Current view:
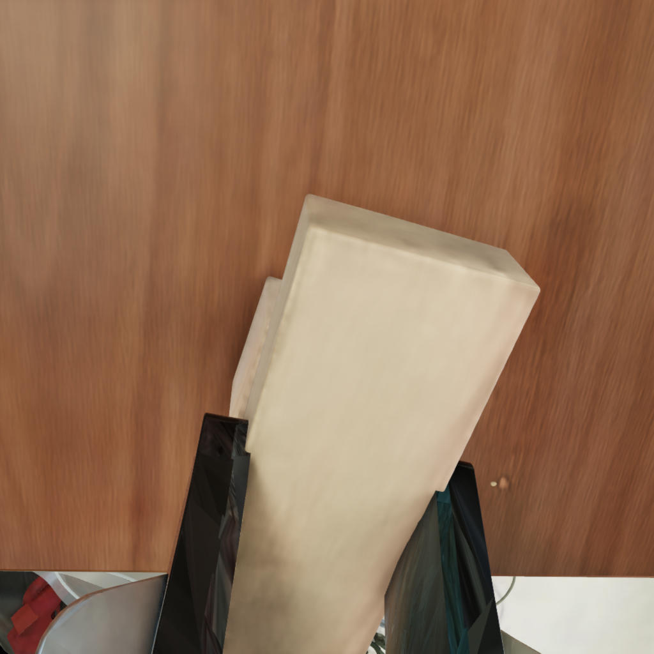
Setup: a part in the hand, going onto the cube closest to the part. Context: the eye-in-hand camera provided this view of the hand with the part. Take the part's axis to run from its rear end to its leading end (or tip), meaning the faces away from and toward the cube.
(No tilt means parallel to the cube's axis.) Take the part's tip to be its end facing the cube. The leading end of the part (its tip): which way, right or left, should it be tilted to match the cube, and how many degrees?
Left, 3°

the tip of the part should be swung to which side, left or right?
left

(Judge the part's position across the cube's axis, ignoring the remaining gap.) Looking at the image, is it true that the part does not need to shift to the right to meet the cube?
No

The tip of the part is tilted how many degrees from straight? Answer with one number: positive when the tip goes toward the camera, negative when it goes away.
+4°

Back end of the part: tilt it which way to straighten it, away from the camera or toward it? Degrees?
Toward the camera, 4°

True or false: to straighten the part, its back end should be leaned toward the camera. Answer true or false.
true

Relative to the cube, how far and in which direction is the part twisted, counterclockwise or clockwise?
It's twisted 4° counterclockwise.
